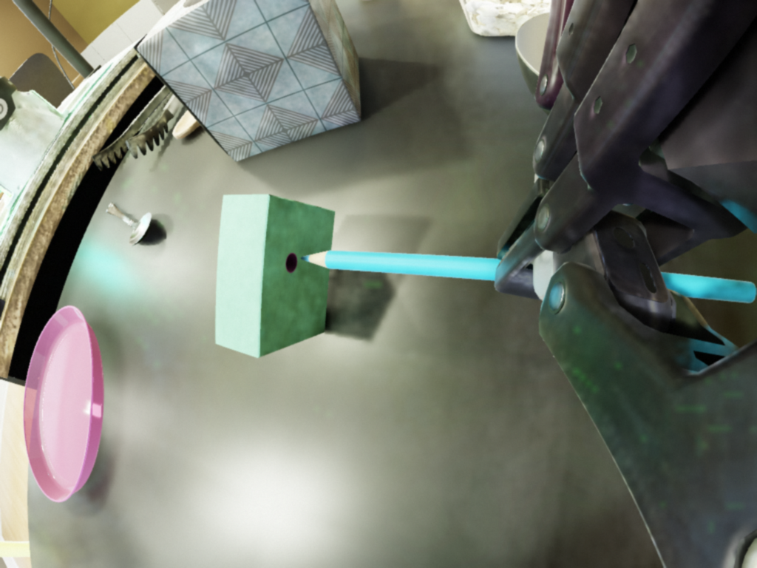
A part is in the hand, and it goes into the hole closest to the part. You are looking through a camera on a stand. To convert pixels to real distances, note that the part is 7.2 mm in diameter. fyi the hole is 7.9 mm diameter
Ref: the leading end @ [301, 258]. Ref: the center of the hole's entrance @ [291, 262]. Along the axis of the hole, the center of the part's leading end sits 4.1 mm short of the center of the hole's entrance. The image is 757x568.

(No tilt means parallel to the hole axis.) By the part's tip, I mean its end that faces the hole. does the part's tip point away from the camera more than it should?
yes

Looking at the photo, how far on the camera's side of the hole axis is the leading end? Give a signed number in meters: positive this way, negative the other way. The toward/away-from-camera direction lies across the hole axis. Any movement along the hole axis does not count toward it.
-0.0005

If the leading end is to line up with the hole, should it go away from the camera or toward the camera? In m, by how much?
Toward, 0.0005 m

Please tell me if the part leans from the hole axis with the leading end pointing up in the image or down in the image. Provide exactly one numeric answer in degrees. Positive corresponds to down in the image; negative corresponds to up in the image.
+3

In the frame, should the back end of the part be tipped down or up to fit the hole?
down
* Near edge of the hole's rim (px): [286, 262]
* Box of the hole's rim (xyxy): [286, 253, 296, 272]
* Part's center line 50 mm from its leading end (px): [415, 264]
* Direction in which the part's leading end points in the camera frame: [-0.90, -0.08, 0.42]
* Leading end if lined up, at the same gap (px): [299, 263]
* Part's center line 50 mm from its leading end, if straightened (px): [418, 272]
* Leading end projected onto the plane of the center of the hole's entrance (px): [292, 257]
